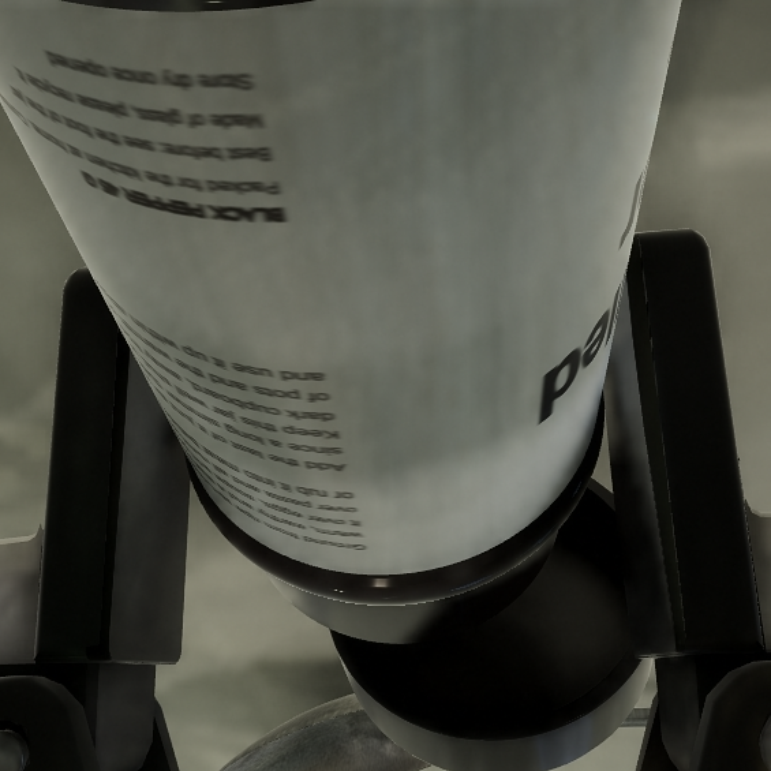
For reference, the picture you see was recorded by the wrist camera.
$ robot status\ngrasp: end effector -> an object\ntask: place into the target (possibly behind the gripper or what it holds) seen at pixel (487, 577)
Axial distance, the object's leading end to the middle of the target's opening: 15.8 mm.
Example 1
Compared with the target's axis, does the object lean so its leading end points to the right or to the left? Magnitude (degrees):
3° left
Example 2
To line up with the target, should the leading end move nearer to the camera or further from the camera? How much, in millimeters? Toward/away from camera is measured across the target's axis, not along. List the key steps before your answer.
Leading end at (401, 491), target at (487, 577)
Gap along the axis ≈ 15.8 mm
Pushed straight in, it lands at (418, 559)
Its miss has a component of 30.2 px further from the camera
Scale that way ≈ 6.28 px/mm
Offset = 30.2 / 6.28 = 4.8 mm
Answer: 4.8 mm nearer
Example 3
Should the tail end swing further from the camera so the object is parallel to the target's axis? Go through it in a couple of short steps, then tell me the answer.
If it were straight, the object would be seen about 38° from end-on
It's seen about 28° from end-on
Its tail end leans 38 - 28 = 10° nearer to the camera, so its leading end points further from the camera
Answer: yes
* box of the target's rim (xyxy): [342, 459, 644, 722]
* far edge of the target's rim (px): (461, 461)
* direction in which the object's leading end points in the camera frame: [0.11, 0.51, 0.85]
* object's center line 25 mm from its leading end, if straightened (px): (368, 350)
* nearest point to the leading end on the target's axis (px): (477, 509)
